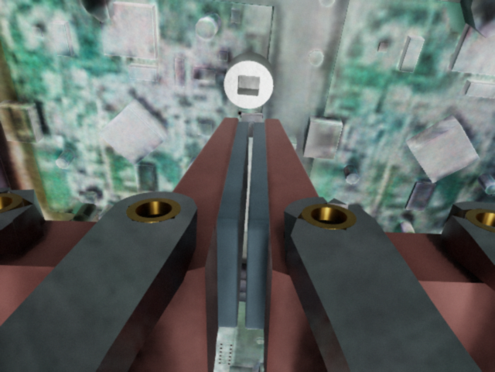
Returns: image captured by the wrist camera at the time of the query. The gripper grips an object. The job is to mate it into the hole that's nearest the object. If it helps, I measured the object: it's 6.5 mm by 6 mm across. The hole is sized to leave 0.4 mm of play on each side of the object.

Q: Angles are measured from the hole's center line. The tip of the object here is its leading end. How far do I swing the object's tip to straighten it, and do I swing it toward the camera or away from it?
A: 10°, toward the camera

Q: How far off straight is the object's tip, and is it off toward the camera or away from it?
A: 10°, away from the camera

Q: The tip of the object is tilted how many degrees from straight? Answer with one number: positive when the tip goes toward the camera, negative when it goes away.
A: -10°

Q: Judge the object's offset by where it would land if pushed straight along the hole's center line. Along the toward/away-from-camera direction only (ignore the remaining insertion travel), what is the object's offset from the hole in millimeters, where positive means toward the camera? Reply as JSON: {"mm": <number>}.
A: {"mm": -3.1}

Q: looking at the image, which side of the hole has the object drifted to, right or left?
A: right
